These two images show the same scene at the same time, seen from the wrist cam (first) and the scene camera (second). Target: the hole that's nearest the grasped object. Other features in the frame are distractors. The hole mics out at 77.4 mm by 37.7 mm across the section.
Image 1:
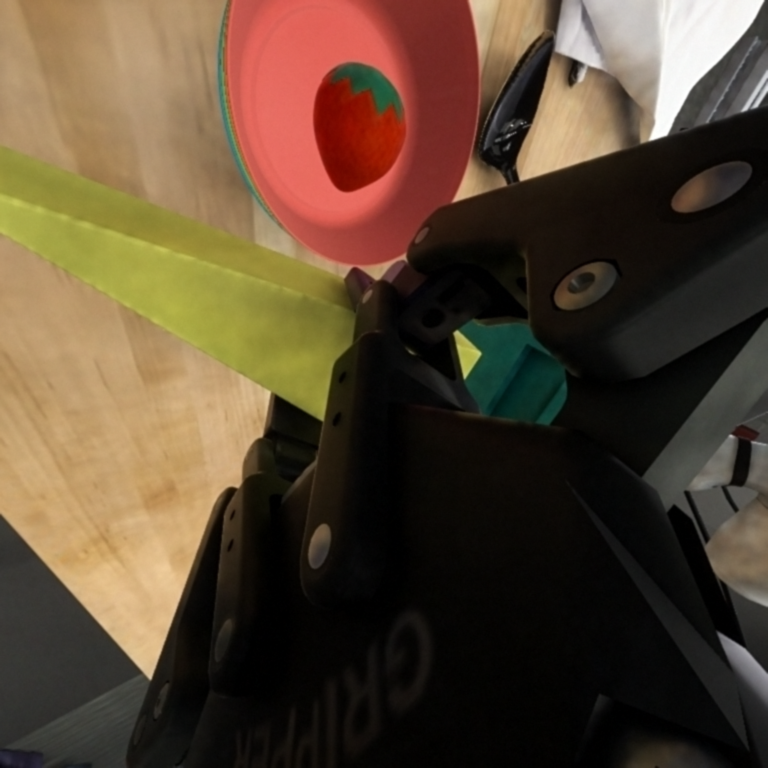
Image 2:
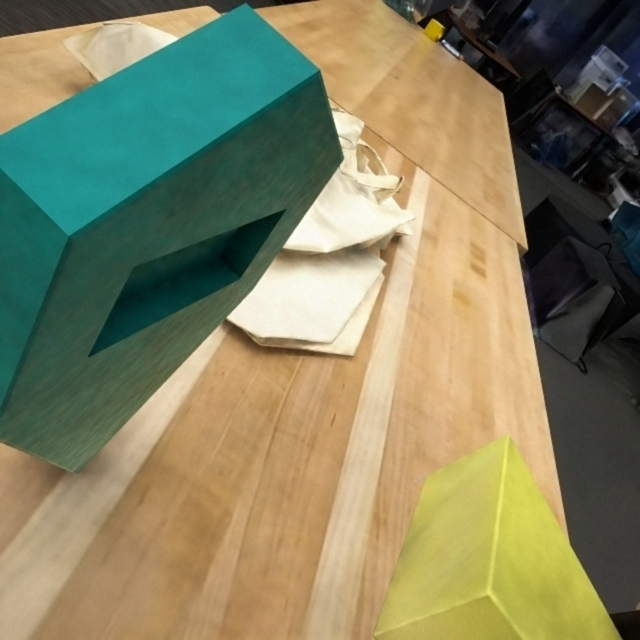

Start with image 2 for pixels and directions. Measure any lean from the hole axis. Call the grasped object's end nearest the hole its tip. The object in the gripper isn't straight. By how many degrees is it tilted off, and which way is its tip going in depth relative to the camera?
8°, tip toward the camera
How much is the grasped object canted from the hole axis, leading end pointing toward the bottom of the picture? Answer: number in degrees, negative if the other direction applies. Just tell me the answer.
-8
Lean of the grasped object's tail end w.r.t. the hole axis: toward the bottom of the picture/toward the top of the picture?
Down
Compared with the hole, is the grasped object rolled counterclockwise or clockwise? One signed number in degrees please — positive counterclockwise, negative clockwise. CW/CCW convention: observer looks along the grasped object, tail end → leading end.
-7
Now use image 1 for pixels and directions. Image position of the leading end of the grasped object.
(423, 394)
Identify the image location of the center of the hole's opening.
(519, 400)
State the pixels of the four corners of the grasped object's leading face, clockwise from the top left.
(442, 315), (482, 353), (404, 469), (382, 422)
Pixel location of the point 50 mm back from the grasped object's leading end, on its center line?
(334, 381)
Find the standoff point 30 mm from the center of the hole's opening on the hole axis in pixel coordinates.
(499, 399)
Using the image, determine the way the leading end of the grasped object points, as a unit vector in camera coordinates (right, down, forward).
[0.85, 0.14, 0.51]
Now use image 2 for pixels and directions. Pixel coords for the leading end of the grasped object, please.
(449, 519)
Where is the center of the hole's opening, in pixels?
(198, 274)
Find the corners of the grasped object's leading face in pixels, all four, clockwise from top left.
(425, 475), (508, 433), (488, 591), (370, 635)
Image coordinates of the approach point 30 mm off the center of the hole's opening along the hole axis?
(264, 338)
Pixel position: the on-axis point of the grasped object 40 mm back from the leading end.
(529, 621)
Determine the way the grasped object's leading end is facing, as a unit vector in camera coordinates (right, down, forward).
[-0.62, -0.79, -0.03]
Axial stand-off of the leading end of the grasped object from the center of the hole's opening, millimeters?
109.3 mm
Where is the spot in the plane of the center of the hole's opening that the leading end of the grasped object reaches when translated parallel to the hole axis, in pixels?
(198, 275)
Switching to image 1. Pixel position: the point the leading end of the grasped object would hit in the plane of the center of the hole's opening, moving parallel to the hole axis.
(518, 399)
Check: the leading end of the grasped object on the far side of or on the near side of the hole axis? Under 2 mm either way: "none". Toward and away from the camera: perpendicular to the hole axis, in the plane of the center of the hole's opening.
none
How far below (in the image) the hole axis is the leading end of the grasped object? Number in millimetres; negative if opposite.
-0.1
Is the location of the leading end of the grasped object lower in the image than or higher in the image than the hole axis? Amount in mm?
Higher, 0.1 mm
